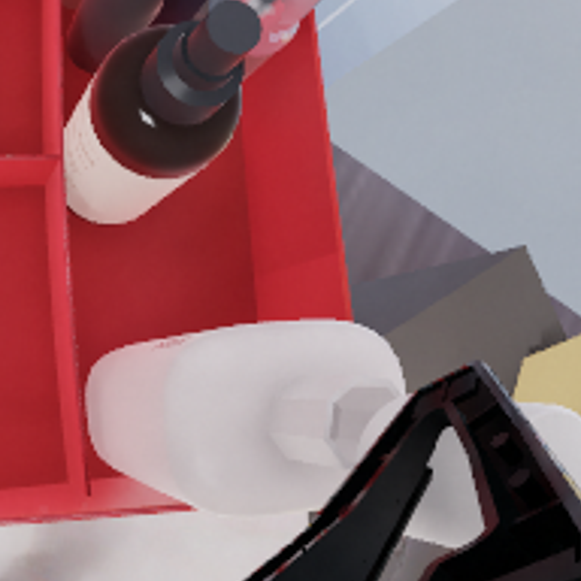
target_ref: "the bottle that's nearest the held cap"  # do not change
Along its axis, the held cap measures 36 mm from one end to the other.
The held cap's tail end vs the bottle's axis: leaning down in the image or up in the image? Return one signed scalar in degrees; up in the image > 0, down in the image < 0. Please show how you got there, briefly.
Leading end at [415, 464]
10 mm back along its center line: [449, 470]
If it were straight, that would be at [444, 468]
The difference has a component of 1.5 px down in the image
At about 5.74 px/mm, that's 1.5 / 5.74 = 0.3 mm
Its tail end leans asin(0.3 / 10) = 2° that way, so its leading end points up in the image
So: -2
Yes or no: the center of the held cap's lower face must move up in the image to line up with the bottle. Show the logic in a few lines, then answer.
Leading end at [415, 464], bottle at [369, 424]
Gap along the axis ≈ 21.8 mm
Pushed straight on, it lands at [362, 456]
Its miss has a component of 33.0 px down in the image
Scale that way ≈ 4.89 px/mm
Offset = 33.0 / 4.89 = 6.7 mm
So: yes
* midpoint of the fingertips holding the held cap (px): [499, 441]
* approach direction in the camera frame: [-0.46, 0.13, 0.88]
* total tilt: 6°
